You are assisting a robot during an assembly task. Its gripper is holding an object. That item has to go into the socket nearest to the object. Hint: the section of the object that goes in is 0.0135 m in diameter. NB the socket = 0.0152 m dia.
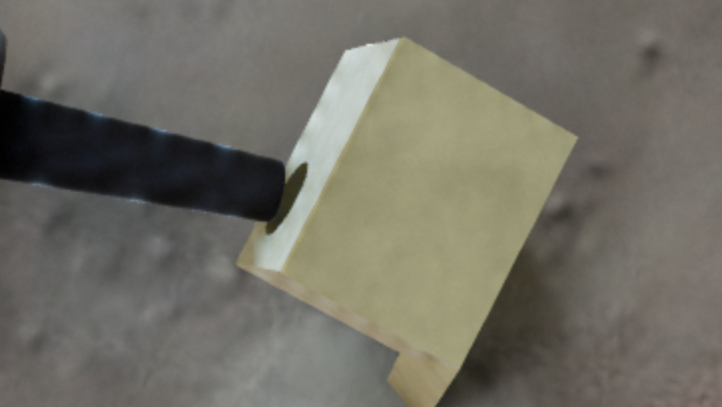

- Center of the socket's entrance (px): [286, 198]
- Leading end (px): [278, 192]
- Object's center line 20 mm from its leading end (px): [172, 170]
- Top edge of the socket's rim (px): [306, 161]
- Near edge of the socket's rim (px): [294, 202]
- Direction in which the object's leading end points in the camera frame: [0.96, 0.18, 0.21]
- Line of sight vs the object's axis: 79 degrees
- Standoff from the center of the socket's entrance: 2 mm
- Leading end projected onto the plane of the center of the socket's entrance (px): [287, 197]
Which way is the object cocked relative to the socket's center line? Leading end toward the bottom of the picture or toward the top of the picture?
Up
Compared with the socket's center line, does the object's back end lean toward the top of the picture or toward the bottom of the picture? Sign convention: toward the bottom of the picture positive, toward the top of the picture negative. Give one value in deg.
17
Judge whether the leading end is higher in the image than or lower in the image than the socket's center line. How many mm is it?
0 mm
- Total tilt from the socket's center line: 17 degrees
